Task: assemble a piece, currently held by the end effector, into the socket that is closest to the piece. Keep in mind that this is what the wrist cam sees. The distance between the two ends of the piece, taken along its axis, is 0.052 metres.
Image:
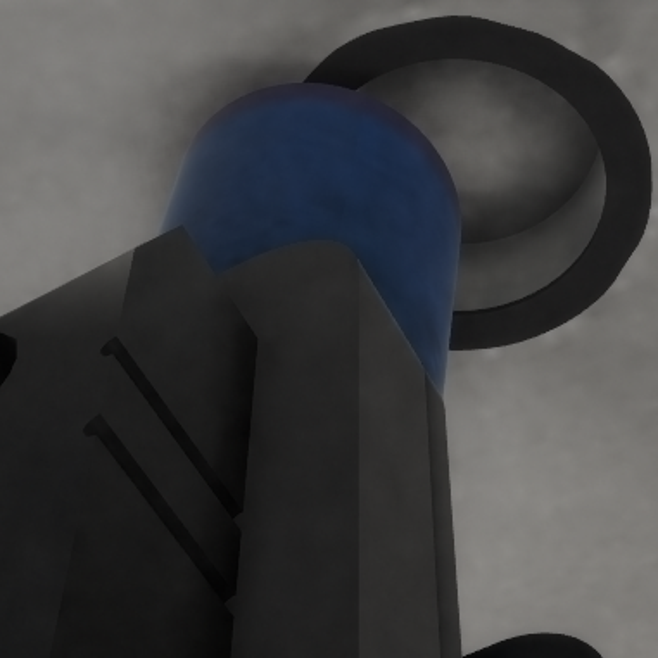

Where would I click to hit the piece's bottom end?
(319, 211)
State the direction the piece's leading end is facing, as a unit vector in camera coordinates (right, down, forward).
[0.10, -0.66, 0.74]
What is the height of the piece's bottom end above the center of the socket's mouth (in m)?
0.005
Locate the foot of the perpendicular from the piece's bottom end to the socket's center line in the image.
(451, 236)
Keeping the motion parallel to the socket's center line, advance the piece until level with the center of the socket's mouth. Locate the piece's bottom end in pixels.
(328, 167)
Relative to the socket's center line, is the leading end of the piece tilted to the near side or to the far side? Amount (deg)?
1 degree to the near side
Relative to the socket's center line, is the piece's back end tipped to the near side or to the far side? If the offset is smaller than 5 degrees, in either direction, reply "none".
none
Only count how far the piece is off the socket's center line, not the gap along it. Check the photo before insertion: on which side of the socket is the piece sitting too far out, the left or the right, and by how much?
The left, 7 mm
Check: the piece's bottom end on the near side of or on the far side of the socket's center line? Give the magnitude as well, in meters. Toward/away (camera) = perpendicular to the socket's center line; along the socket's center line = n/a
0.000 m
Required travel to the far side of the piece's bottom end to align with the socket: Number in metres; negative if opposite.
0.000
